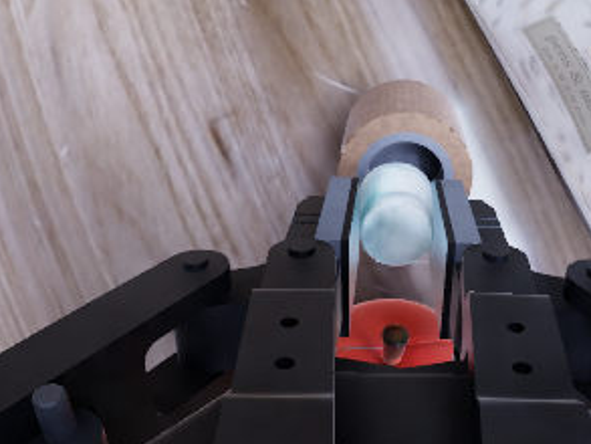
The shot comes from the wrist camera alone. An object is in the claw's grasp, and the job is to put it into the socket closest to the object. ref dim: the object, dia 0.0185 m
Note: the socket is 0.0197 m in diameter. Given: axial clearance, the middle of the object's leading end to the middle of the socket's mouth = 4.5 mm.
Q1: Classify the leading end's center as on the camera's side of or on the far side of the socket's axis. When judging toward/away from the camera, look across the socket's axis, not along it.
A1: far side

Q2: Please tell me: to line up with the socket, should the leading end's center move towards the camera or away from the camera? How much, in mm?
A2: towards, 3.1 mm

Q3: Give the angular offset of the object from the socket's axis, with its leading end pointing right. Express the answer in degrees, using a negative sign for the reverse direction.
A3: 0

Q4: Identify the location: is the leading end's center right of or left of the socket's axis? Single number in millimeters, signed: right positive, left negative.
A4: -2.4
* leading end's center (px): (396, 197)
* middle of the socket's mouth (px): (405, 178)
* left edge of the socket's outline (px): (366, 179)
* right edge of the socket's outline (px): (444, 177)
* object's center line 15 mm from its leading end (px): (396, 225)
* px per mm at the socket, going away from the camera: 3.7
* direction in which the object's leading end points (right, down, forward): [0.01, -0.46, 0.89]
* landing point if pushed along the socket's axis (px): (396, 189)
